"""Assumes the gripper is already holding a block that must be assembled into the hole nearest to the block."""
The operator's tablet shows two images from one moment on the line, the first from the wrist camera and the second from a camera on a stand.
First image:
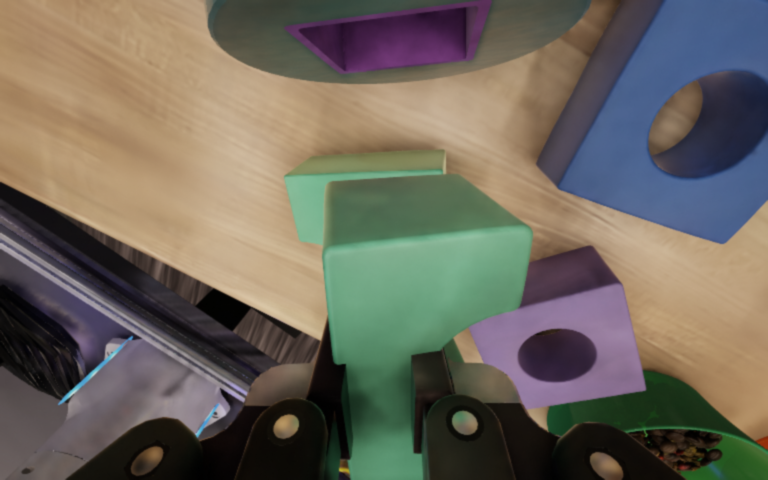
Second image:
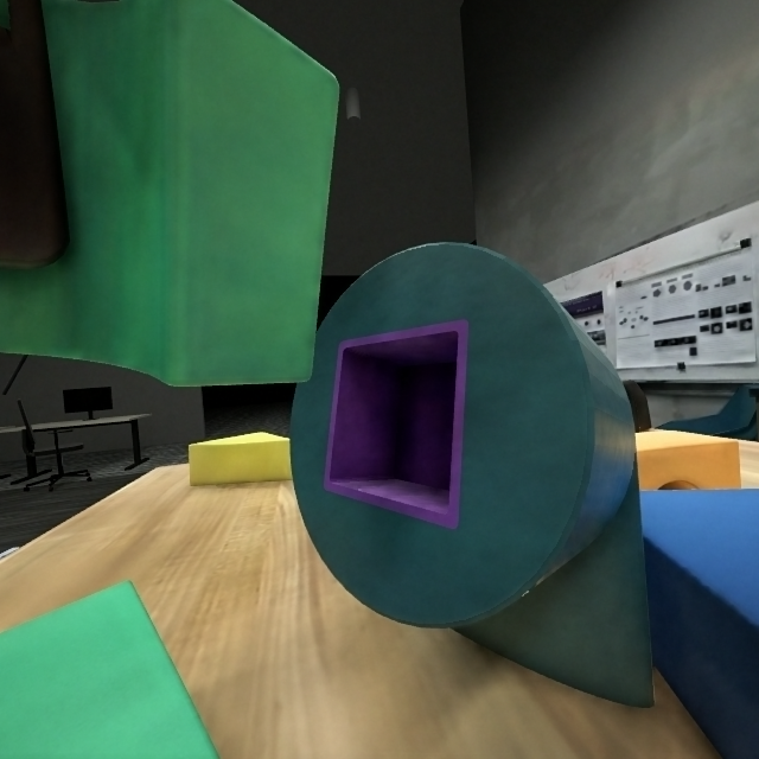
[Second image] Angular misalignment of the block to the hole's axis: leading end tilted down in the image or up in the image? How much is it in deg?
12.0 degrees up

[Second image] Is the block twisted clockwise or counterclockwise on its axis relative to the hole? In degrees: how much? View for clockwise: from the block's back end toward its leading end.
16.6 degrees clockwise

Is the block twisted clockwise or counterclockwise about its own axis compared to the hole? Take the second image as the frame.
clockwise

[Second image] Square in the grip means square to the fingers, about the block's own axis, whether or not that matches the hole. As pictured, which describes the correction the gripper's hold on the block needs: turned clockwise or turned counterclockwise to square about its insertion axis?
It needs to be turned counterclockwise.

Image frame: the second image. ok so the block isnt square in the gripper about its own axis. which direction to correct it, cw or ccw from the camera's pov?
ccw
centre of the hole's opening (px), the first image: (395, 46)
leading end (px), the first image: (408, 196)
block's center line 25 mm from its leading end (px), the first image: (408, 292)
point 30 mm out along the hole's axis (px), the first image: (400, 161)
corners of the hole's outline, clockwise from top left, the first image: (295, 28), (479, 4), (465, 59), (344, 71)
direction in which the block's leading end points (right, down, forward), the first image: [-0.04, -0.90, -0.43]
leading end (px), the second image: (271, 250)
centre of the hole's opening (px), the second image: (385, 415)
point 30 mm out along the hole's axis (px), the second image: (277, 400)
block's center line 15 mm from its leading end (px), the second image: (172, 225)
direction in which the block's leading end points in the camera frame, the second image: [0.73, -0.03, 0.69]
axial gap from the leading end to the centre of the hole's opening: 37.4 mm
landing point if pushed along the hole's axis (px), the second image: (406, 316)
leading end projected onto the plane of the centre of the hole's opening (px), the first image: (400, 2)
